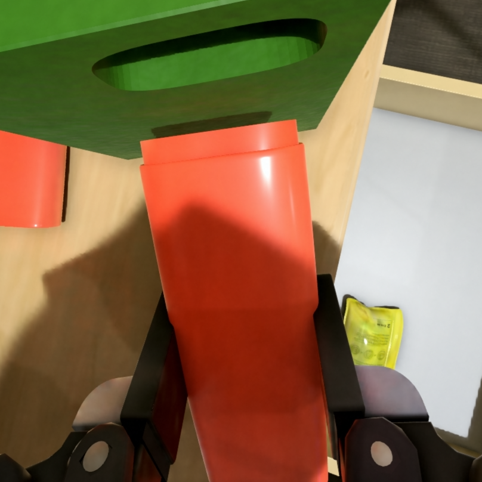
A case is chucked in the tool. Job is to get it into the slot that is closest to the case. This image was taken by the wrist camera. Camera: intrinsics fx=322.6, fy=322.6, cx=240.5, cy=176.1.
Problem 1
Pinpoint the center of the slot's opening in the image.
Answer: x=210, y=60

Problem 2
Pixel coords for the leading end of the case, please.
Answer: x=218, y=130

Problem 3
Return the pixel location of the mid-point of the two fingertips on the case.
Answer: x=249, y=301

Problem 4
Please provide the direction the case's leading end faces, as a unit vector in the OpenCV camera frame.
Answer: [-0.14, -0.98, -0.14]

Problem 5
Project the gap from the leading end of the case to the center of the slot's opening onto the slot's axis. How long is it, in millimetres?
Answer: 8 mm

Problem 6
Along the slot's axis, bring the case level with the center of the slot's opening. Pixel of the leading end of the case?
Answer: x=213, y=99

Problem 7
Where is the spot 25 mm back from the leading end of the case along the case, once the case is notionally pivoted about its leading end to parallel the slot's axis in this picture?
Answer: x=231, y=225

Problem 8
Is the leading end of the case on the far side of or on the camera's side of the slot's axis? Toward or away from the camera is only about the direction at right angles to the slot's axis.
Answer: Far side

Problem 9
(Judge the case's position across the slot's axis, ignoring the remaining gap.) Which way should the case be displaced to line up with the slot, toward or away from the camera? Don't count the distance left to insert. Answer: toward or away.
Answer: toward

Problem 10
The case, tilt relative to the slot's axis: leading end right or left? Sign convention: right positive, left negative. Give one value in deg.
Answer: 0

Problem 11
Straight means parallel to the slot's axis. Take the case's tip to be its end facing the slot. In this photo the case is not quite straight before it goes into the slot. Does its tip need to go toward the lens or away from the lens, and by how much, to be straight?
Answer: Away from the lens, 12°
